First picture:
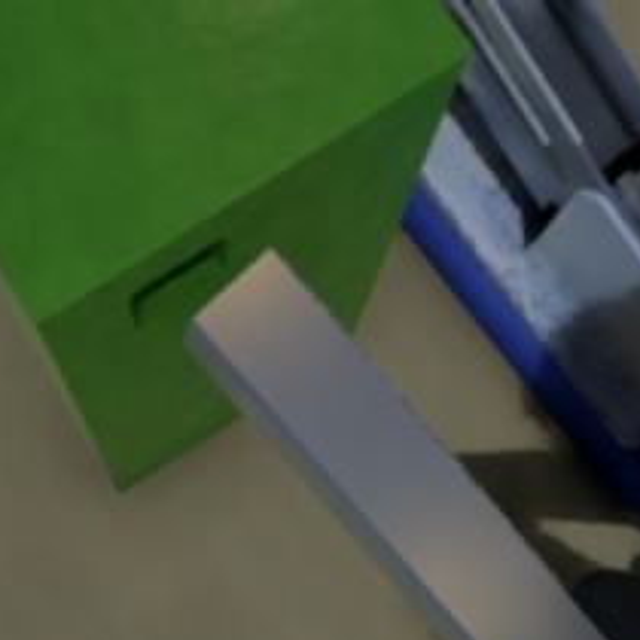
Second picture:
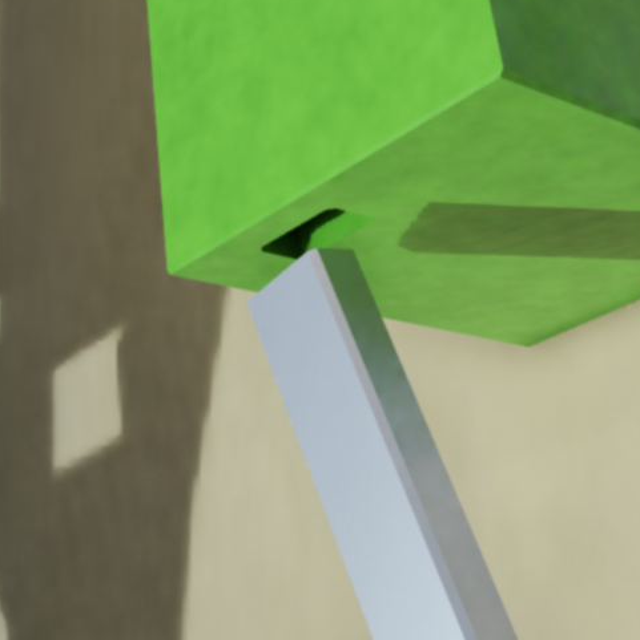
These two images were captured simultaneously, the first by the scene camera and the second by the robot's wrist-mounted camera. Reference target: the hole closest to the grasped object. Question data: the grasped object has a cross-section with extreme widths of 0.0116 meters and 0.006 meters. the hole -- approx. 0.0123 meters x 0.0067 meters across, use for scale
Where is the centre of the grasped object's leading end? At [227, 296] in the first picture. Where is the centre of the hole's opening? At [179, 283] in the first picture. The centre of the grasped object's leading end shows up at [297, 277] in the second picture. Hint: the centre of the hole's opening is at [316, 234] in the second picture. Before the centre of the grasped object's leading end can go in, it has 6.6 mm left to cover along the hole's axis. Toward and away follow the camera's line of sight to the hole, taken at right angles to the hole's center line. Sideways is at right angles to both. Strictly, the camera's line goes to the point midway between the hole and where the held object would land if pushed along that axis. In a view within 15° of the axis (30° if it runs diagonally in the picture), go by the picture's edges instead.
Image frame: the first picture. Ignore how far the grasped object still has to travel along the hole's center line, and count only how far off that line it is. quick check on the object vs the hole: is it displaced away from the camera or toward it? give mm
toward the camera, 4.4 mm

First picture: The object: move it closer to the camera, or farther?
Farther

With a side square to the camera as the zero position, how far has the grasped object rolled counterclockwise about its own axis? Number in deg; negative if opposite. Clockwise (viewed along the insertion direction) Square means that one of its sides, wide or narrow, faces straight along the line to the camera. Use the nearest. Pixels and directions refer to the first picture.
-21

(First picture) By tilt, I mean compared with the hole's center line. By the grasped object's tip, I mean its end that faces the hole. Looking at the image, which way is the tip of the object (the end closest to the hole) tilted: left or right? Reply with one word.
left

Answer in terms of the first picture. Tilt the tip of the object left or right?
Right

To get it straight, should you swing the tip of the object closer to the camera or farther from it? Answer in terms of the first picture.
farther

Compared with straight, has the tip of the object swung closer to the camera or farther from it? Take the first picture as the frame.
closer

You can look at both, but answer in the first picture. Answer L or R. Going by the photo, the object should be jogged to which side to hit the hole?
L
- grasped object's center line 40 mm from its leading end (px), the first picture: [483, 590]
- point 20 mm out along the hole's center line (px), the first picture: [280, 432]
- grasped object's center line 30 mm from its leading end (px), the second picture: [408, 556]
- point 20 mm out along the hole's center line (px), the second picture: [339, 414]
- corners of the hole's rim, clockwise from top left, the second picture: [256, 250], [330, 206], [377, 219], [302, 260]
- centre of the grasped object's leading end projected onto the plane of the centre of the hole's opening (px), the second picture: [290, 219]
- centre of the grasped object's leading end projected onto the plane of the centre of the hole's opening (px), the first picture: [192, 245]

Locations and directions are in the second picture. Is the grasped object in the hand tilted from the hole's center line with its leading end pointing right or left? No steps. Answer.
left

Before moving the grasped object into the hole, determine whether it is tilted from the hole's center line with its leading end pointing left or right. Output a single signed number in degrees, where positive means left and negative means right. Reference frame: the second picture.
14
